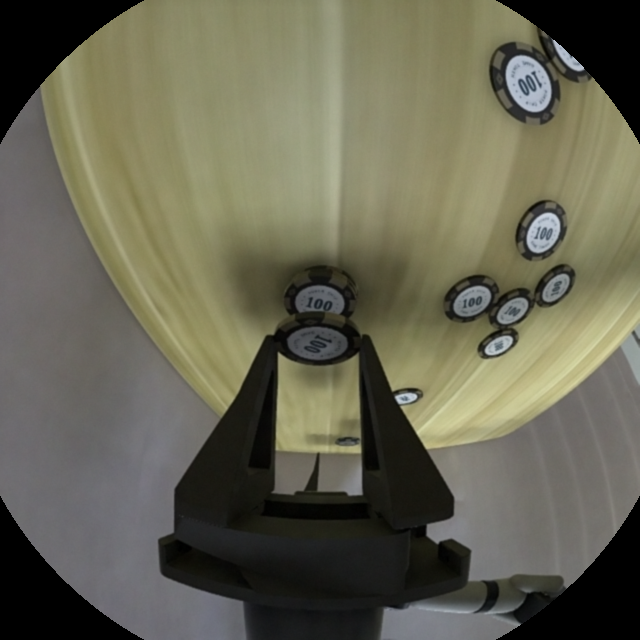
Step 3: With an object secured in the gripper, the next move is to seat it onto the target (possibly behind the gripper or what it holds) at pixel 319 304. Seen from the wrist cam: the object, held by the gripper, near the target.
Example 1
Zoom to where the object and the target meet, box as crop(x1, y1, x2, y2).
crop(220, 220, 400, 400)
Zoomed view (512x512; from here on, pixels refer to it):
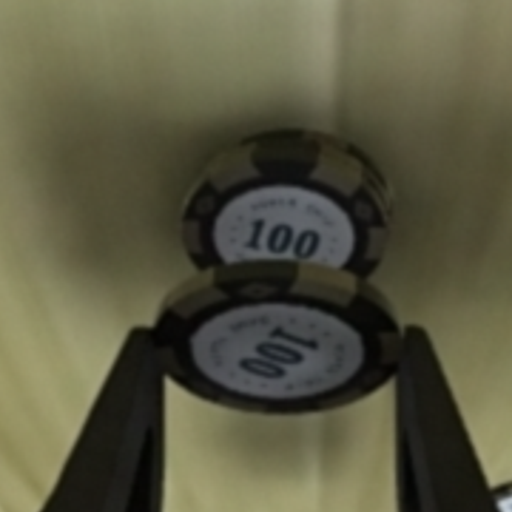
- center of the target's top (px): (283, 240)
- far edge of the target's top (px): (279, 307)
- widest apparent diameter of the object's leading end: 250 px
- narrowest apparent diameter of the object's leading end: 142 px
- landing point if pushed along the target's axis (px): (285, 216)

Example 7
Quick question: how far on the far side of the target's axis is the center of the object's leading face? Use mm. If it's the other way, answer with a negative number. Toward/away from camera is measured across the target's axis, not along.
-6.2

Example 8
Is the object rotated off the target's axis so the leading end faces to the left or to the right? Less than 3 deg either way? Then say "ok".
ok

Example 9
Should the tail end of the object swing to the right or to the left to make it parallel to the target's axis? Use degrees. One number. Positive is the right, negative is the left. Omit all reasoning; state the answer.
-1

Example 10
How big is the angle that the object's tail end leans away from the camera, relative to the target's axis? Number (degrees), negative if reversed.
3

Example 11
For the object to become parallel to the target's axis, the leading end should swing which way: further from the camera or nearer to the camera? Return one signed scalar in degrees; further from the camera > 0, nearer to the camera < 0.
3
